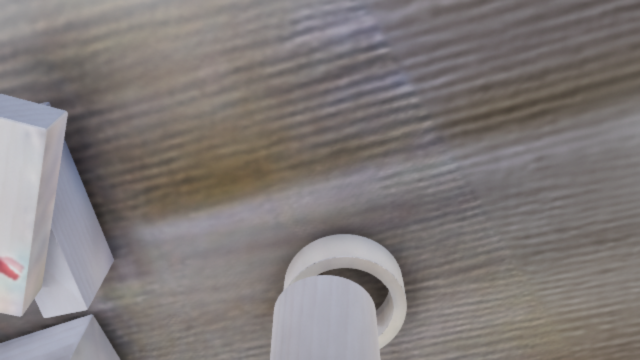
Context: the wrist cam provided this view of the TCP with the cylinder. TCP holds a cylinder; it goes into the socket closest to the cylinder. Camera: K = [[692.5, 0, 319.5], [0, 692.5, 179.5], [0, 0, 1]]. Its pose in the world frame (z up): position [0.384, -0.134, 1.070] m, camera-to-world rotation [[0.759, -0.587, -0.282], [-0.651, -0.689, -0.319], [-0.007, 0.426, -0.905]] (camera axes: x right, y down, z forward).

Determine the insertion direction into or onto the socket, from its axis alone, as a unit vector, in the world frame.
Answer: [0.00, 0.00, -1.00]
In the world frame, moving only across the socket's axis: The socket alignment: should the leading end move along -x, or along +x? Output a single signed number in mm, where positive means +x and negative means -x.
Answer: -4.1
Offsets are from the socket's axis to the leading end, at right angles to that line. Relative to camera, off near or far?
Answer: Near
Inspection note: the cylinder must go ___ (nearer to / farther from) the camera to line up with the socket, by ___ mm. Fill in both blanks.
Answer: Farther from, 14.2 mm
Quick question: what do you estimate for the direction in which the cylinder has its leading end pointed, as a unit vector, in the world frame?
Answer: [0.08, 0.10, -0.99]
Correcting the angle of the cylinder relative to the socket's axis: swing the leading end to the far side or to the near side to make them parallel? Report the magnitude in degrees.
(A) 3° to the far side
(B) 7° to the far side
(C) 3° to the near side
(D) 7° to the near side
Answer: B
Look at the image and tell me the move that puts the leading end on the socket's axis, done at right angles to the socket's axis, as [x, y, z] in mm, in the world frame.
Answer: [-4.1, -14.9, 0.0]
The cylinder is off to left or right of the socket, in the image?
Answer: Left
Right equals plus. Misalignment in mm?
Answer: -6.2 mm
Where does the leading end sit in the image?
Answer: [324, 314]
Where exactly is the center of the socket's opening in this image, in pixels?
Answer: [344, 309]
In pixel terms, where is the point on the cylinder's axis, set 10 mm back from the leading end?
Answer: [324, 338]
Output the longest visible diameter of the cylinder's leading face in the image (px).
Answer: 102 px
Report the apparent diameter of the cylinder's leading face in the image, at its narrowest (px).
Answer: 75 px
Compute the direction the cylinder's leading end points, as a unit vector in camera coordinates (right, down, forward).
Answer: [0.00, -0.54, 0.84]
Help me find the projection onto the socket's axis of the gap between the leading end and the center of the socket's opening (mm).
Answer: 21.8 mm
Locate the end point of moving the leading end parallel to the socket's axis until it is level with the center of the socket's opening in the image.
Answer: [324, 274]
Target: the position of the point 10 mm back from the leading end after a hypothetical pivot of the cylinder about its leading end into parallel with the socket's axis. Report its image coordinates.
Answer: [324, 335]
